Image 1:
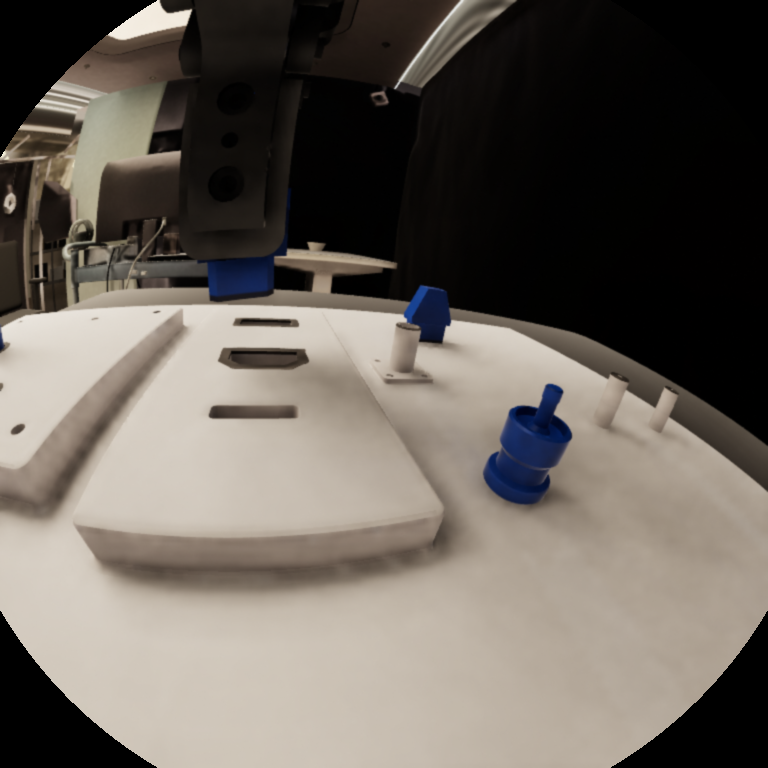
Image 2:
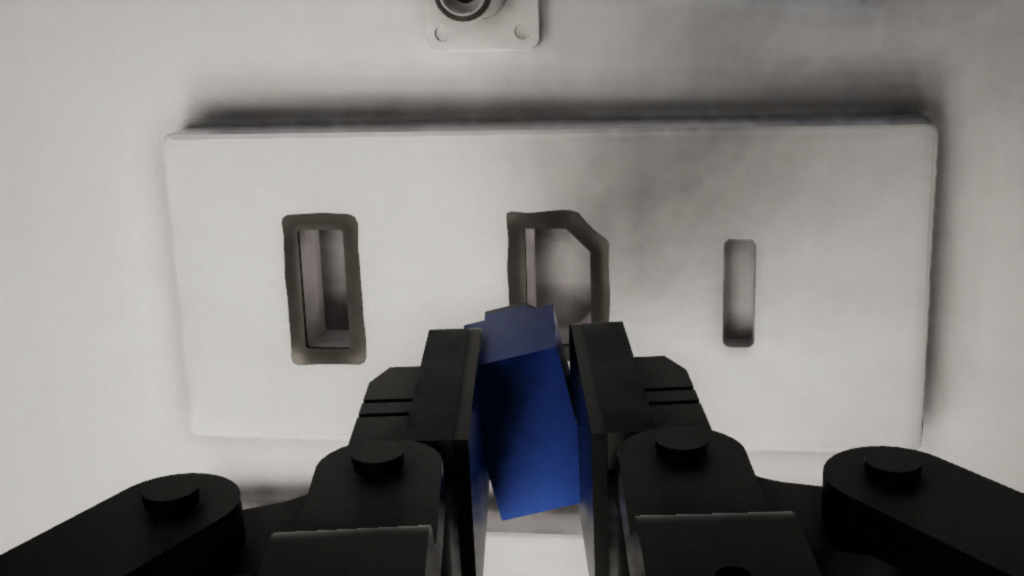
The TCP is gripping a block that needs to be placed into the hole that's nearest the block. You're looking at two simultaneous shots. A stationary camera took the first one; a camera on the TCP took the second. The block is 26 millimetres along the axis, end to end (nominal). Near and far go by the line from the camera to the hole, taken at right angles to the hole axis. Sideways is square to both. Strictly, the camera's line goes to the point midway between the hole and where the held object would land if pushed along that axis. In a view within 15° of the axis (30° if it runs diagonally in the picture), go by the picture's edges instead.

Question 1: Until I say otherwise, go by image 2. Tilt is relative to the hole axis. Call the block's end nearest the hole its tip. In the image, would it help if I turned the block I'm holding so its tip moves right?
Yes
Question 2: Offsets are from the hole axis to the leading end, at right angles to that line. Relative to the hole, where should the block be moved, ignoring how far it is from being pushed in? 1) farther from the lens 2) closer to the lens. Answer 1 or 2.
2
